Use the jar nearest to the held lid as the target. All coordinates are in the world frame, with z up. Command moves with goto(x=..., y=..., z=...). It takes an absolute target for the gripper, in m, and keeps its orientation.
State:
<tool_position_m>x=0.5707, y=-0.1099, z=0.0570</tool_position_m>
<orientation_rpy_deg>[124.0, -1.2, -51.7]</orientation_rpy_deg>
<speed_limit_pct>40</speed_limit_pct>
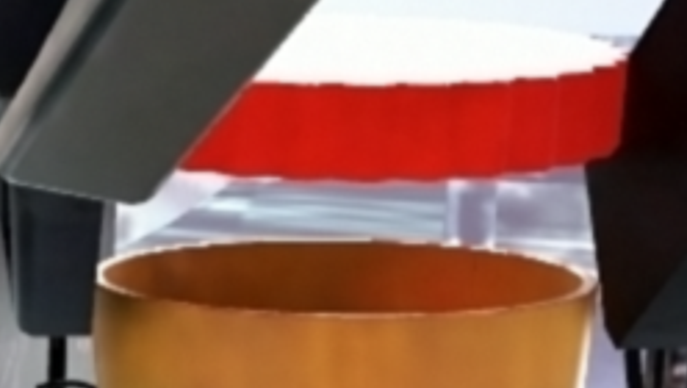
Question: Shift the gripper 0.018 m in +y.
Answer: goto(x=0.5707, y=-0.0919, z=0.0570)
